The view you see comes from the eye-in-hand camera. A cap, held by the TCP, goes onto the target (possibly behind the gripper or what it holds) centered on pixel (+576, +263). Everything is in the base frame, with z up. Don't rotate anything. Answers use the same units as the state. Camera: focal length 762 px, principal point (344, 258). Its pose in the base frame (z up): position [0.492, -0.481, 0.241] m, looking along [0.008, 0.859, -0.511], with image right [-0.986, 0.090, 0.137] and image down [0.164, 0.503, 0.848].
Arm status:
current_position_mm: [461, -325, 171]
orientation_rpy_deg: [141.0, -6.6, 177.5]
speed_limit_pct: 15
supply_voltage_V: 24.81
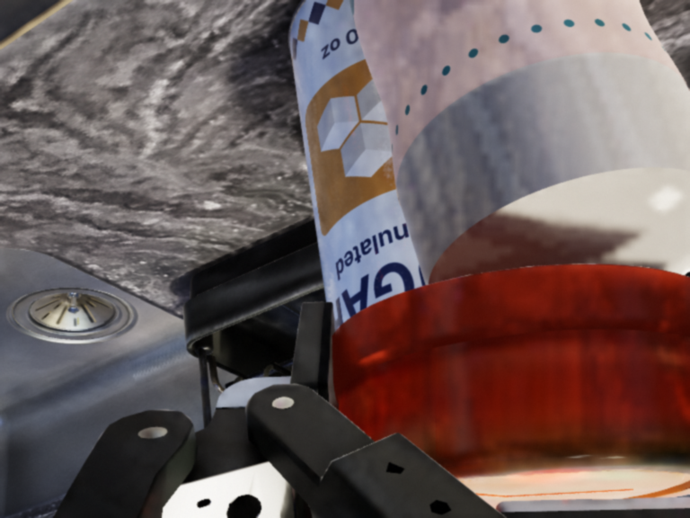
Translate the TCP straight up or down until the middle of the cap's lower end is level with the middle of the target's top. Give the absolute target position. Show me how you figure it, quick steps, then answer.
Now at [461, -325, 171]
Move by [0, 0, -13]
x: 461 + 0 = 461
y: -325 + 0 = -325
z: 171 - 13 = 158
=> [461, -325, 158]
